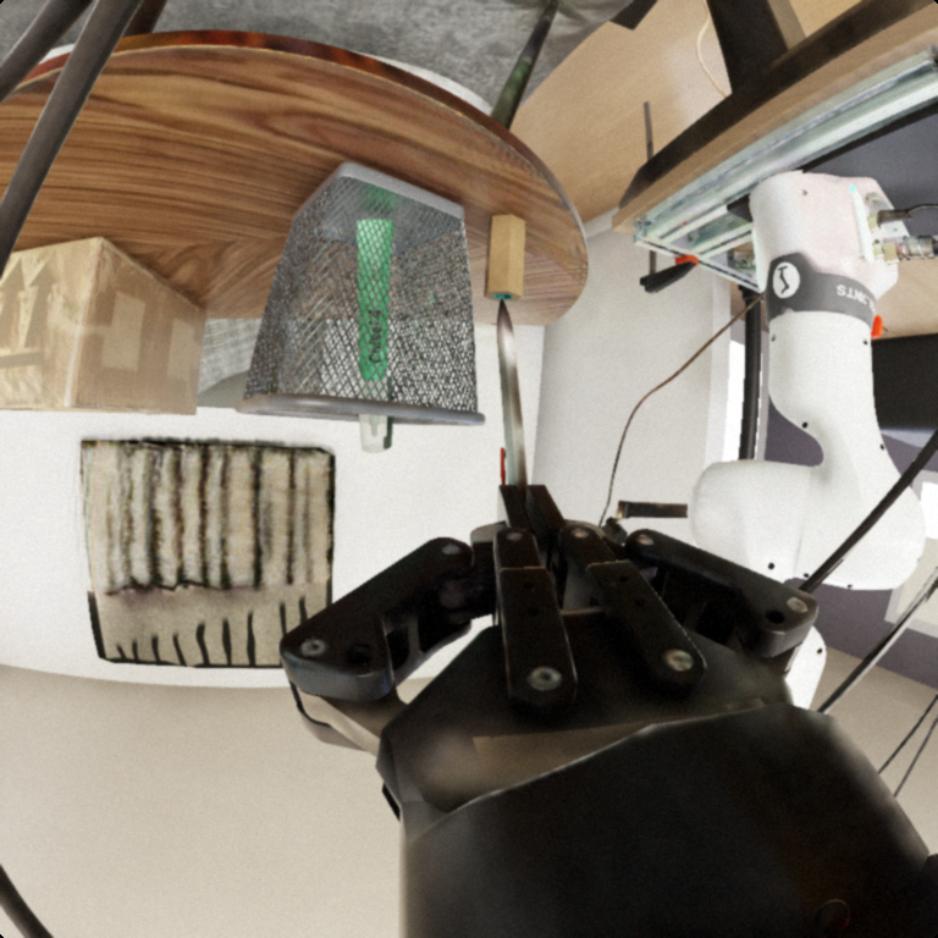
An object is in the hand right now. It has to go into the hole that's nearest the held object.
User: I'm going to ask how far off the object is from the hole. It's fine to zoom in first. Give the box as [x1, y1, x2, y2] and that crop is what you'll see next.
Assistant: [430, 230, 560, 360]
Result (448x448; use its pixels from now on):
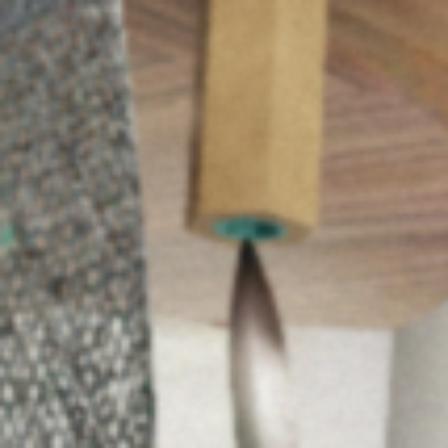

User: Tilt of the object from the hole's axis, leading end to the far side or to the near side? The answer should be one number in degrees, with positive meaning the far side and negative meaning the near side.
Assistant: +28

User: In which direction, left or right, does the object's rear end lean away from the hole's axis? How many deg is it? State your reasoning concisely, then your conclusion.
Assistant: Leading end at x=246, y=240
30 mm back along its center line: x=261, y=393
If it were straight, that would be at x=235, y=436
The difference has a component of 23.5 px right
At about 7.09 px/mm, that's 23.5 / 7.09 = 3.3 mm
Its rear end leans asin(3.3 / 30) = 6° that way, so its leading end points left
Answer: 6 degrees right

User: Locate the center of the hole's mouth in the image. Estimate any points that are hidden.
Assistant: x=249, y=229

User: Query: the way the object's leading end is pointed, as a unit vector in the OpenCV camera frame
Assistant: [-0.03, -0.91, 0.41]

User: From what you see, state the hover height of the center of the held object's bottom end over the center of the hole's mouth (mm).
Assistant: 1.7

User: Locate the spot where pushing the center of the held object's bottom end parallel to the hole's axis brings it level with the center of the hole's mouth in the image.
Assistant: x=247, y=229
